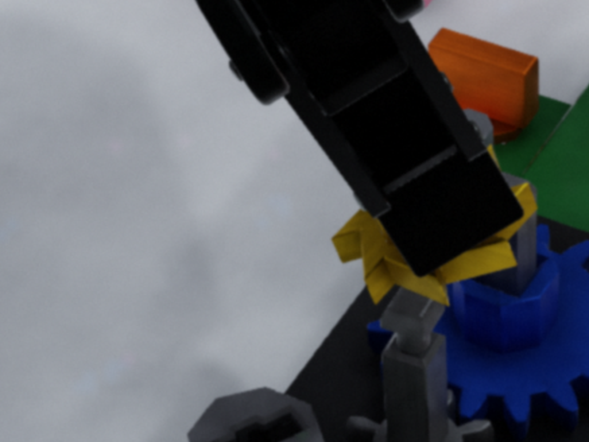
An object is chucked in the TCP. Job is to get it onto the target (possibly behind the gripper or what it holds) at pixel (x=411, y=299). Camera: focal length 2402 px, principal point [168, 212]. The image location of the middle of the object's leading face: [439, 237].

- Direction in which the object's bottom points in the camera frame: [0.36, 0.70, 0.62]
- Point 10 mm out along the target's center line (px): [409, 255]
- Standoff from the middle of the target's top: 14 mm
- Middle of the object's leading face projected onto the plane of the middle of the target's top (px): [441, 301]

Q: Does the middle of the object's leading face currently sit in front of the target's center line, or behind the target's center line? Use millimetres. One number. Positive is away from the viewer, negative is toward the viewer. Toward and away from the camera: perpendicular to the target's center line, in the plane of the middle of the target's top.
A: -1

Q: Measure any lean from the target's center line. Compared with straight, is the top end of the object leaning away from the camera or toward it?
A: Away

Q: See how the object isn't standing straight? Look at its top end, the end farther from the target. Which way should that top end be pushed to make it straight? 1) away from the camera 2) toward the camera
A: 2

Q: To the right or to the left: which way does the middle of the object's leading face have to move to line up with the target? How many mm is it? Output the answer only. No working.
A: Left, 5 mm

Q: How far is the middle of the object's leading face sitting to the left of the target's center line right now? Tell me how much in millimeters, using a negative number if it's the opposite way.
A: -5

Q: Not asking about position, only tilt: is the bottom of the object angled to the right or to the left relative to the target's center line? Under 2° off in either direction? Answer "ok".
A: Right

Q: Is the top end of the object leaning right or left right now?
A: Left
